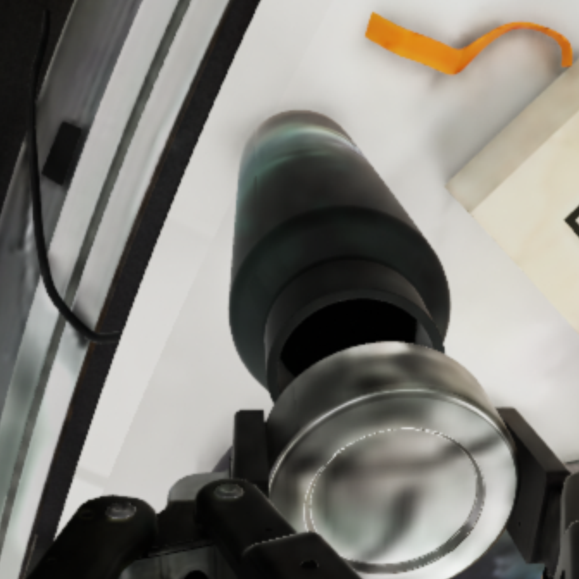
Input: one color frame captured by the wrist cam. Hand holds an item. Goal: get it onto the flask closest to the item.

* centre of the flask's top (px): [357, 373]
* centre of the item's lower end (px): [379, 449]
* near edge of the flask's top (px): [334, 291]
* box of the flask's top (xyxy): [266, 288, 446, 447]
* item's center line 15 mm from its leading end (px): [390, 487]
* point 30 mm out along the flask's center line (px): [374, 435]
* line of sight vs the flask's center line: 30°
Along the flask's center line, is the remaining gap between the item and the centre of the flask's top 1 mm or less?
no
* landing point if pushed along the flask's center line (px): [363, 388]
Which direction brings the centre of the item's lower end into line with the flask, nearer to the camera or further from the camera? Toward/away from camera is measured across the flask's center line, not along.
nearer
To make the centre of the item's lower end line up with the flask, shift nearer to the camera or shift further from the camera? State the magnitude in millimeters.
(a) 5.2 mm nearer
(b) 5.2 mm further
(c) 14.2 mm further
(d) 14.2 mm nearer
a
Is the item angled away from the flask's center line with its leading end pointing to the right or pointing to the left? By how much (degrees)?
1° left
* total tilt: 2°
